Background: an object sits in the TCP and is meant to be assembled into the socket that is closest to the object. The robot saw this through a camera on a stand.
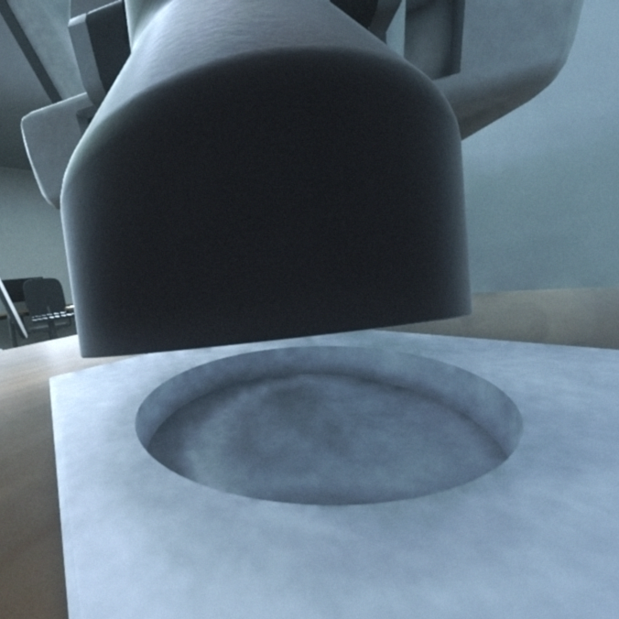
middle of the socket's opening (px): (296, 385)
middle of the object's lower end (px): (258, 336)
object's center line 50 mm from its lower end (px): (236, 126)
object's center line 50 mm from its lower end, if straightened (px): (235, 98)
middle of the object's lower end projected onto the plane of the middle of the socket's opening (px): (263, 388)
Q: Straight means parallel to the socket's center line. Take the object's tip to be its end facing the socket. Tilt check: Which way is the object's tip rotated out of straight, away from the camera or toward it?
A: The tip is rotated 11° toward the camera.
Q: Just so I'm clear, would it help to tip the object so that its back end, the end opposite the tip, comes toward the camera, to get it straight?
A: Yes
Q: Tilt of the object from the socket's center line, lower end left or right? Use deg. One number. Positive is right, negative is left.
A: 1
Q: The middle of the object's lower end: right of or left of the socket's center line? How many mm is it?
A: left, 8.2 mm
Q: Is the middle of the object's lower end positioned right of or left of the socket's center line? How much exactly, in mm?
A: left, 8.2 mm
